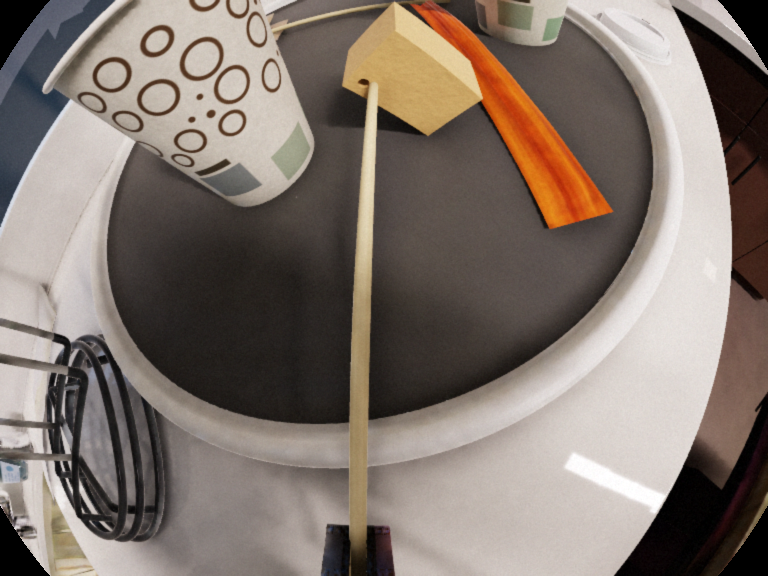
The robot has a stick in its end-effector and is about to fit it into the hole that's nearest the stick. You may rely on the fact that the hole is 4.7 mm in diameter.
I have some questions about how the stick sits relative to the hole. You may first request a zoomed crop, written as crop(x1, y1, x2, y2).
crop(300, 50, 400, 150)
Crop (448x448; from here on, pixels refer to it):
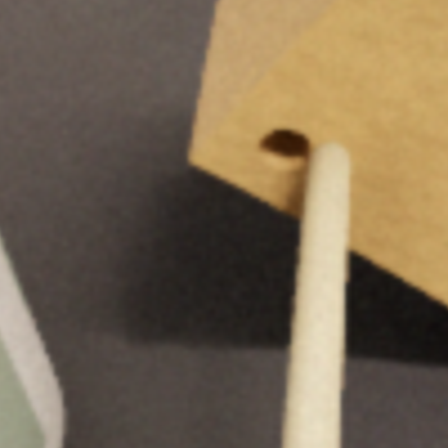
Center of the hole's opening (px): (284, 149)
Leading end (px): (329, 151)
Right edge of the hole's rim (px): (311, 150)
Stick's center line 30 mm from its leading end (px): (314, 381)
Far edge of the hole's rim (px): (283, 169)
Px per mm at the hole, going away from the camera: 8.5
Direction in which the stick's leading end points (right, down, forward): [0.02, -0.97, 0.25]
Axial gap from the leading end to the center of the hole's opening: 0.3 mm
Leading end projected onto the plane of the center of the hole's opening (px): (330, 149)
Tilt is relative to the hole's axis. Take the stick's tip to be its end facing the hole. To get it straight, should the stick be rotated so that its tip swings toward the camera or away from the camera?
Away from the camera
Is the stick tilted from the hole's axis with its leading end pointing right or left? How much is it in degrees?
Right, 1 degree
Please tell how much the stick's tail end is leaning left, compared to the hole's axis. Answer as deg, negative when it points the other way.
1
